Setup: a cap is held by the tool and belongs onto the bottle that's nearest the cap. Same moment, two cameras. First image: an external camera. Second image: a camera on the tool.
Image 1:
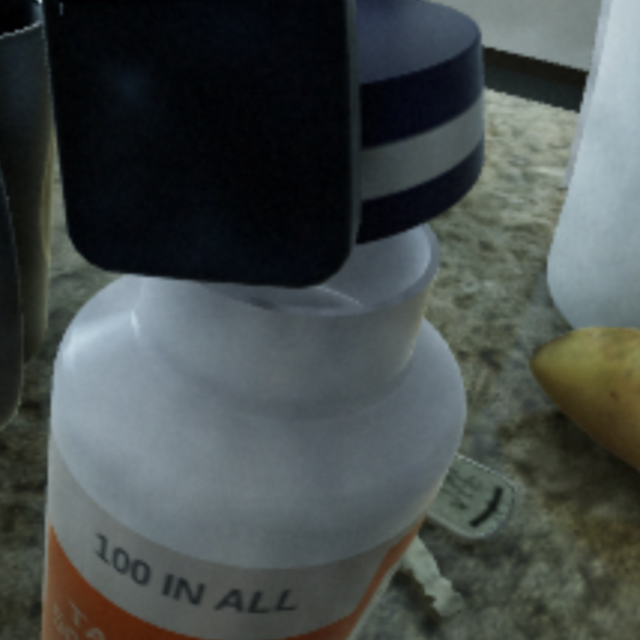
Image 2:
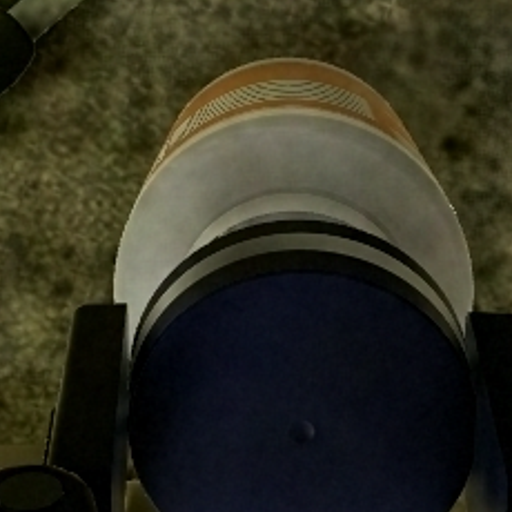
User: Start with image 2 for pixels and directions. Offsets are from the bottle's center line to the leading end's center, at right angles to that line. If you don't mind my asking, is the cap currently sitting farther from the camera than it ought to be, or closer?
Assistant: farther

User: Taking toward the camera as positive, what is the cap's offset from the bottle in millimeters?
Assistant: -2.4 mm

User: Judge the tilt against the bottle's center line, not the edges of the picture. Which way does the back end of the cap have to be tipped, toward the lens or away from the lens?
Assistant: Toward the lens
